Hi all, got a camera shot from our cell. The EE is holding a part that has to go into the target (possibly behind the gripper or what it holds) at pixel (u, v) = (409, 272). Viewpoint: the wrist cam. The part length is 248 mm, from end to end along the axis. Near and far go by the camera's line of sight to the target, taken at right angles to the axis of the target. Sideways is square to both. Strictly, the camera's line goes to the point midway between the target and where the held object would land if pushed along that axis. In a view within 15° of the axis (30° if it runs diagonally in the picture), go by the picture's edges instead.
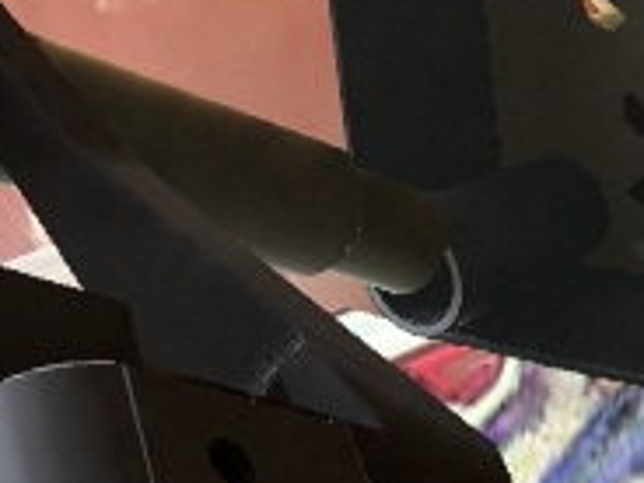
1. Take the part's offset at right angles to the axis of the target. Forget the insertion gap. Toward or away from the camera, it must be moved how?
Away from the camera
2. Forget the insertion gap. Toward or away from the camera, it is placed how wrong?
Too much toward the camera
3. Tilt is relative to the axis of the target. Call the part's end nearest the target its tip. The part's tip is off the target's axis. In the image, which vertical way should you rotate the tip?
Up
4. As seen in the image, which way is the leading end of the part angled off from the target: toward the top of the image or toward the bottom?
bottom
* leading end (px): [410, 242]
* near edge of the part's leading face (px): [451, 229]
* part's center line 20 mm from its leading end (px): [300, 205]
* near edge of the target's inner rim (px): [445, 258]
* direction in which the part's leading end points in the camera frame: [0.80, 0.32, 0.51]
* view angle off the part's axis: 44.4 degrees
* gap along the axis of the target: 3.6 mm
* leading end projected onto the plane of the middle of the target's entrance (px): [428, 235]
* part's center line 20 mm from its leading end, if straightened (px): [303, 286]
